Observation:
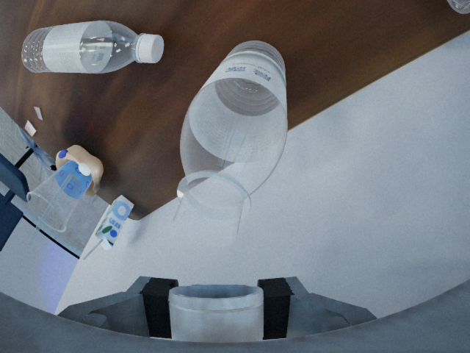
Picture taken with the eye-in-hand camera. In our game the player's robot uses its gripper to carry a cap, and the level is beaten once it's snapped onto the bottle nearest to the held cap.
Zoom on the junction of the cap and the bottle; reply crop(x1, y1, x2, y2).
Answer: crop(50, 63, 340, 353)
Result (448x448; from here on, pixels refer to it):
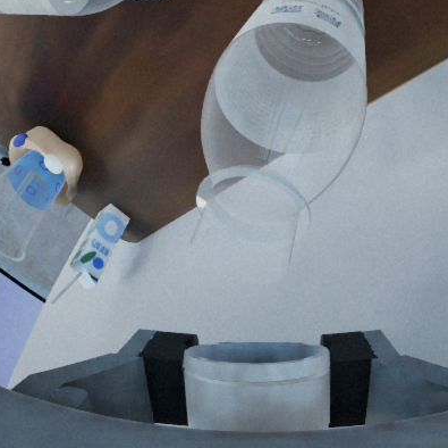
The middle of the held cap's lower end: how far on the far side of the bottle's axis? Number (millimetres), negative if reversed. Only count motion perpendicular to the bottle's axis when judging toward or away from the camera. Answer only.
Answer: -4.1
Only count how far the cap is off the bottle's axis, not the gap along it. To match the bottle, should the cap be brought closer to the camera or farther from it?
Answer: Farther
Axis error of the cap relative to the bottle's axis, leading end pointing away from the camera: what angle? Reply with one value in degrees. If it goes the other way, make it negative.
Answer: -25
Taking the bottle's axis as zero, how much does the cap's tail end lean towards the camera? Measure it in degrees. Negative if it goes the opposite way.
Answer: -25
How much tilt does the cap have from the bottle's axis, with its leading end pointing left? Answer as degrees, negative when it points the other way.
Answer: 15
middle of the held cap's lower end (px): (256, 350)
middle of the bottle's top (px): (251, 215)
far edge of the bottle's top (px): (245, 246)
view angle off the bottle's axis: 53°
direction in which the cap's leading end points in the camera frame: [-0.02, -0.95, 0.32]
